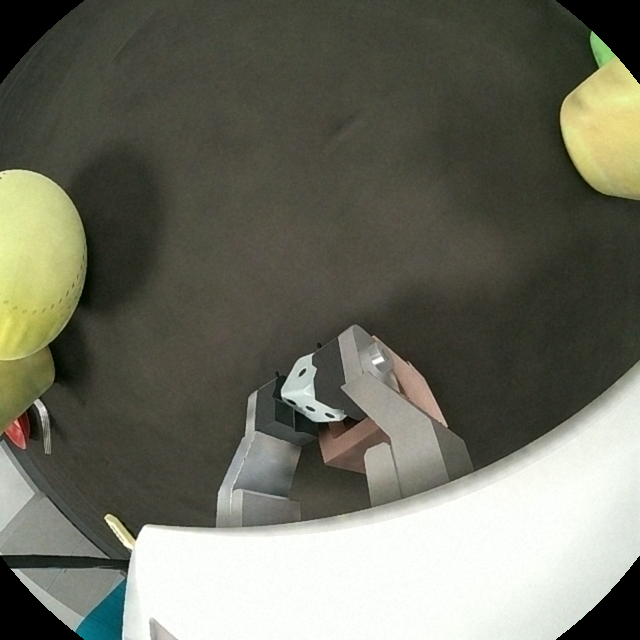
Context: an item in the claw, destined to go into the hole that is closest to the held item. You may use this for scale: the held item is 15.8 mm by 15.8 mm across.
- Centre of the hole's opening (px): [345, 406]
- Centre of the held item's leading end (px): [337, 401]
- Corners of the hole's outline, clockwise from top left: [322, 401], [357, 374], [373, 412], [333, 440]
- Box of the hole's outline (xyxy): [322, 374, 373, 440]
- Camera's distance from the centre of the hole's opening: 9.1 cm
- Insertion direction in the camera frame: [0.68, 0.51, 0.52]
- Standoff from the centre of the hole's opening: 5.0 mm
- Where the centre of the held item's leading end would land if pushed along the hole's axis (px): [347, 406]
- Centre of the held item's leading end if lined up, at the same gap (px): [335, 402]
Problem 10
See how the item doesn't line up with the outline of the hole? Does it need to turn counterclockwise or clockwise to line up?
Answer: counterclockwise
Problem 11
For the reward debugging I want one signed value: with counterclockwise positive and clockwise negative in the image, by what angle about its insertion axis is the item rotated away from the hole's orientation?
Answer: -33°
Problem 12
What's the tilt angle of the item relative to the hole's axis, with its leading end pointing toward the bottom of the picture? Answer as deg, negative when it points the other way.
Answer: 10
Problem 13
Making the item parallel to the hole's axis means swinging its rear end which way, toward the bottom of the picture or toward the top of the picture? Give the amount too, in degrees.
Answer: Down, 10 deg
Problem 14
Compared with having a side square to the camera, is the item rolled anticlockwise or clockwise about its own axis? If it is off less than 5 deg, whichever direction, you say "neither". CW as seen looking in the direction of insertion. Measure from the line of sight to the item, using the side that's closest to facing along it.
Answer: Anticlockwise
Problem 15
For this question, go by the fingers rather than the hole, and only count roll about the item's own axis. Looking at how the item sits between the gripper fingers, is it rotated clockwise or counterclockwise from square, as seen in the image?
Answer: Clockwise
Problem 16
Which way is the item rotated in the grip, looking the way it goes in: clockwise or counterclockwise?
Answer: clockwise
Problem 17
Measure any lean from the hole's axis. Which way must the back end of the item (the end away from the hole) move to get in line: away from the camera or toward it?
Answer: Toward it
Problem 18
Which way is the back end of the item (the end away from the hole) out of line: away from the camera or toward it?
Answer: Away from the camera
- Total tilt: 14 deg
